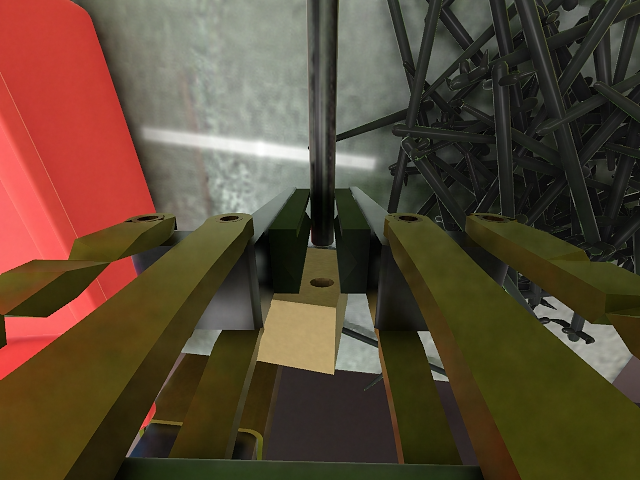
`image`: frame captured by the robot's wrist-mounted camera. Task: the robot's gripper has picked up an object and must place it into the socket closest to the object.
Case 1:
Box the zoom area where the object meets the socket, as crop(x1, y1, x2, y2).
crop(230, 160, 400, 330)
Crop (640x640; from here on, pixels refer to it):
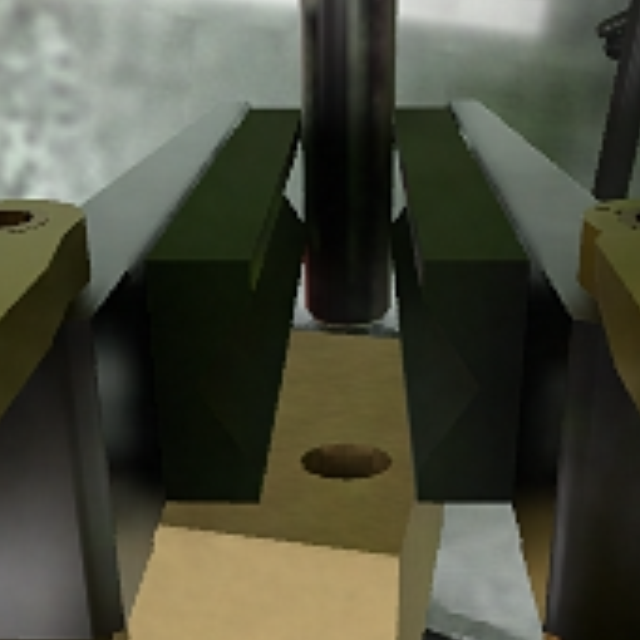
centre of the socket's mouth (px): (346,460)
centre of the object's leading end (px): (348,316)
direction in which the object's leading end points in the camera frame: [0.00, 0.91, 0.41]
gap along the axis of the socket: 25.3 mm
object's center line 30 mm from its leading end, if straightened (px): (349,111)
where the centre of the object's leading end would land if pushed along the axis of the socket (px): (347,465)
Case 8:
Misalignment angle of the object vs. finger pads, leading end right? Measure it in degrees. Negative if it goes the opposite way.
0
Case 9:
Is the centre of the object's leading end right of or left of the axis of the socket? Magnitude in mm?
right, 0.1 mm
